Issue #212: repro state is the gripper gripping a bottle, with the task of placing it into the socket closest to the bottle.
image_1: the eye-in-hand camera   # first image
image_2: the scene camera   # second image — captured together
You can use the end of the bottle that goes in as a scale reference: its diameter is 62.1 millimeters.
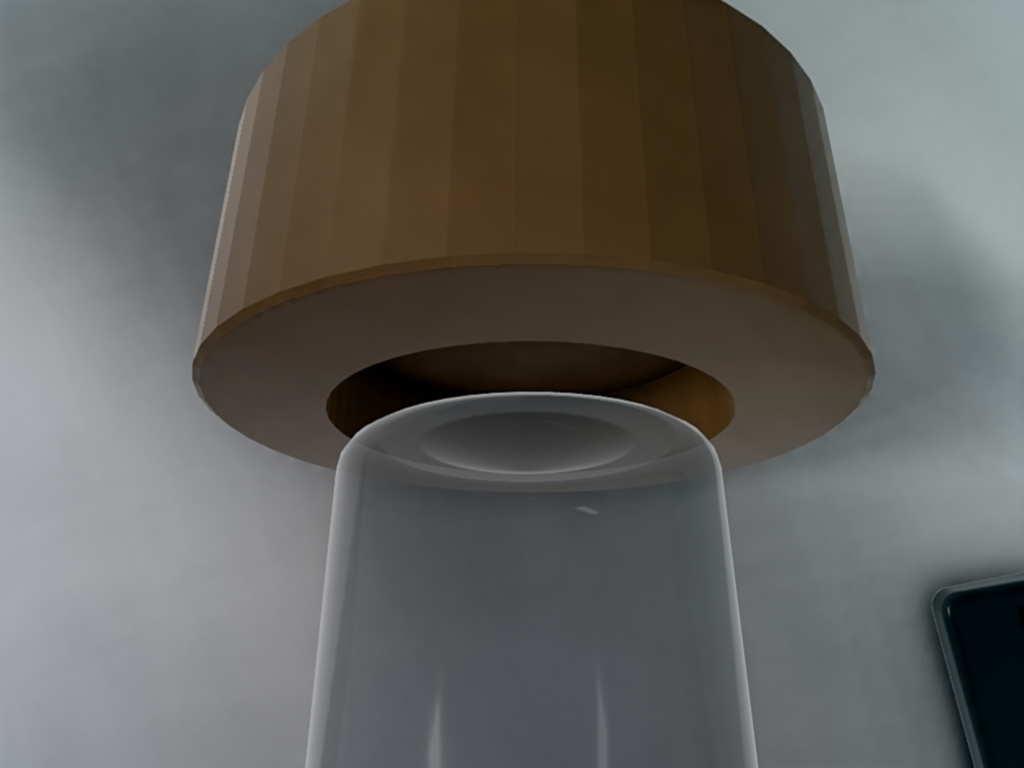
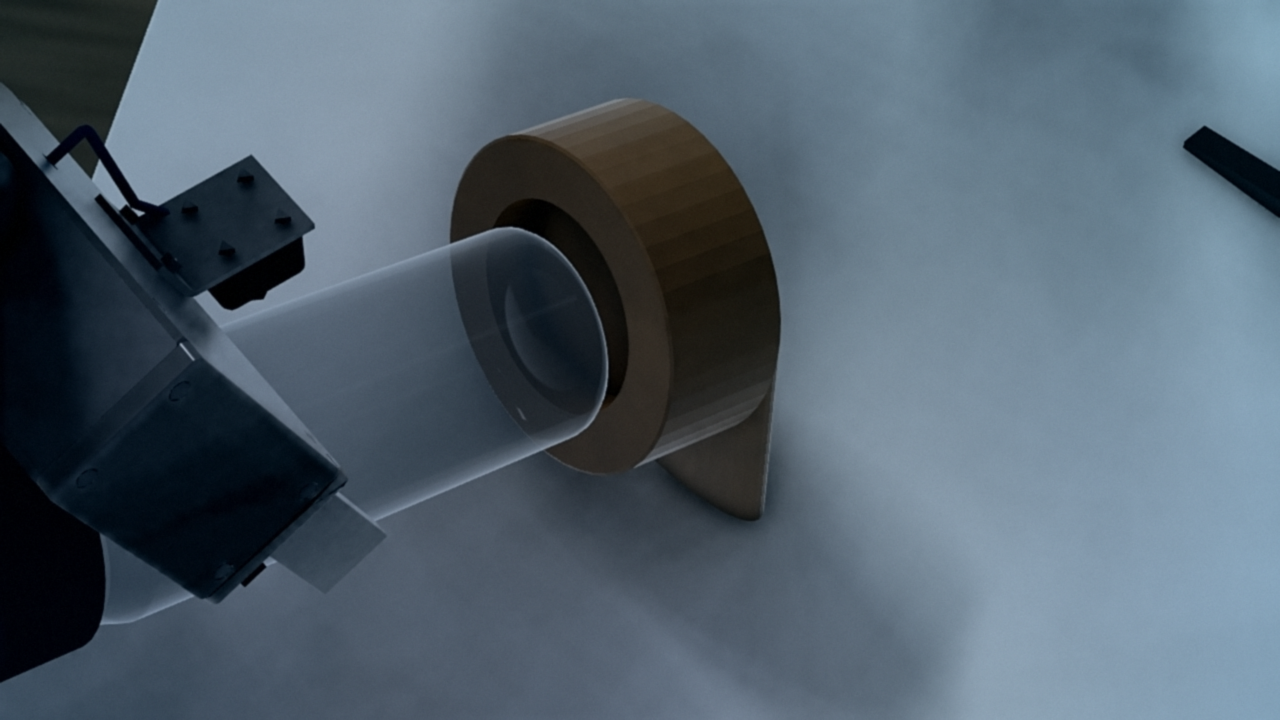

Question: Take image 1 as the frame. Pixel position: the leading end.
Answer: (527, 447)
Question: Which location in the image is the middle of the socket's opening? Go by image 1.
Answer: (529, 424)
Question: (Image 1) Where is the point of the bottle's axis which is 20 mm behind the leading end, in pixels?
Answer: (528, 568)
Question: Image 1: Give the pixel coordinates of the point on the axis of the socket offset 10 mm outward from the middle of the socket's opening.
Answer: (529, 486)
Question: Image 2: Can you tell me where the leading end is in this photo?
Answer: (545, 328)
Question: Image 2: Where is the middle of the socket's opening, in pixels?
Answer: (555, 307)
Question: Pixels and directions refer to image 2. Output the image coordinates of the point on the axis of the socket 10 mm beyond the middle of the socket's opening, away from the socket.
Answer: (527, 318)
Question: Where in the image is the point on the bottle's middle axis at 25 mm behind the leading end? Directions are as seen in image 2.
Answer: (475, 355)
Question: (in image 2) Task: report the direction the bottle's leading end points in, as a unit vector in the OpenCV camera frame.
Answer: [0.76, -0.31, 0.58]
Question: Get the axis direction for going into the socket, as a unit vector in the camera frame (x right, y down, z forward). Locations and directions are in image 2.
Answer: [0.76, -0.30, 0.57]
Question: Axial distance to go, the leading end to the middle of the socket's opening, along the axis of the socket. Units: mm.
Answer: 1.3 mm
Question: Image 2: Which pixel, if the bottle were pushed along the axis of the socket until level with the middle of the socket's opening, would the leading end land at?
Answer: (548, 327)
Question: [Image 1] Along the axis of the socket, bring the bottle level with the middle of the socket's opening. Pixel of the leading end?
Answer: (527, 439)
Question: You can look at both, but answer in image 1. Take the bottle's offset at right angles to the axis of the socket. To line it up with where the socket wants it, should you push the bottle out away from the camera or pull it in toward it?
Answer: Pull in
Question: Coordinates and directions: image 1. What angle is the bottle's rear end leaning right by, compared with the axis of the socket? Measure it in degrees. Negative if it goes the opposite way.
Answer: 1
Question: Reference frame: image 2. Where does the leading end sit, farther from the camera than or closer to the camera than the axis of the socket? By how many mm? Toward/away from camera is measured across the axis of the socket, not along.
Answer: 6.7 mm farther
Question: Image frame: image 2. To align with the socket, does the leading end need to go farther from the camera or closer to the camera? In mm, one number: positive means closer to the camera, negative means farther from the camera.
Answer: 6.7
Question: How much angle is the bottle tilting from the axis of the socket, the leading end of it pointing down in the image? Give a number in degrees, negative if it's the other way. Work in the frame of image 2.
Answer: 0
